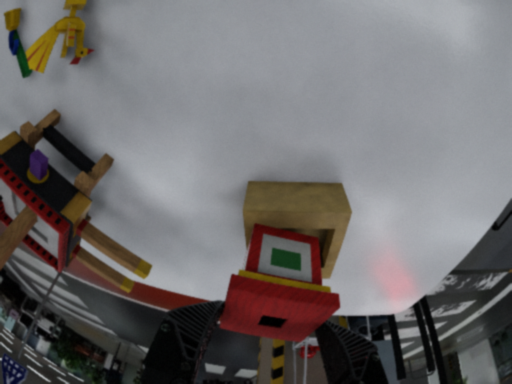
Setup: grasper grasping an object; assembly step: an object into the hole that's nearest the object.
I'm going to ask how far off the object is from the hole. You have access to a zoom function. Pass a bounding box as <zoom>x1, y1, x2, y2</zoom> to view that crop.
<zoom>190, 160, 400, 370</zoom>
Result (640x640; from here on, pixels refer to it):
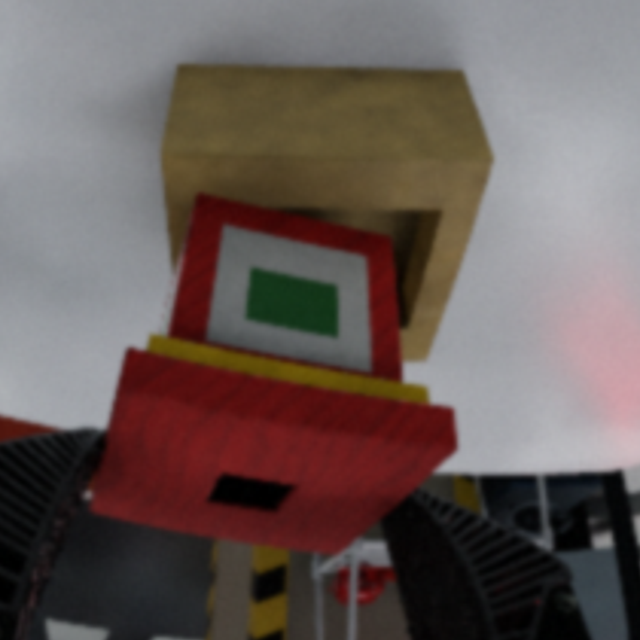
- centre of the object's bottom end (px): [270, 277]
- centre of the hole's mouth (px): [331, 275]
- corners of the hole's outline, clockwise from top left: [235, 206], [442, 209], [408, 328], [236, 326]
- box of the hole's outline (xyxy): [235, 206, 442, 328]
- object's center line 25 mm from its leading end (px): [264, 347]
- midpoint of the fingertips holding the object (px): [252, 419]
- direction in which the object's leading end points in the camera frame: [0.13, -0.56, 0.82]
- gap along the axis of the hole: 2.3 mm
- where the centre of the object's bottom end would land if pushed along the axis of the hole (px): [270, 271]
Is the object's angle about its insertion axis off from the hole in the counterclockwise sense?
No.
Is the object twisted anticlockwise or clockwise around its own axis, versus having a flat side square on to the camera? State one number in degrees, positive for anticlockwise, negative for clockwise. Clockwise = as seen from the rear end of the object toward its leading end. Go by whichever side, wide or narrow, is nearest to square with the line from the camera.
-13
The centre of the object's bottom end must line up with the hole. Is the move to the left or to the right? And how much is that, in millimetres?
17.9 mm right
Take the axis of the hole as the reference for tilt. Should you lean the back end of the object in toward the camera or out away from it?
away
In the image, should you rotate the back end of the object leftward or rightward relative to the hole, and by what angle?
Rightward, 2°
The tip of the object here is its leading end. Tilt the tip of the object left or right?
Left
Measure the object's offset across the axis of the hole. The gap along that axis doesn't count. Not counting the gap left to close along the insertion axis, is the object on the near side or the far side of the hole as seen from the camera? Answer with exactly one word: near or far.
near
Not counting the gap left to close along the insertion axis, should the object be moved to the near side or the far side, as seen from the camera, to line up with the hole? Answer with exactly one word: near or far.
far
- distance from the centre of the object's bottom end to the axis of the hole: 18.0 mm
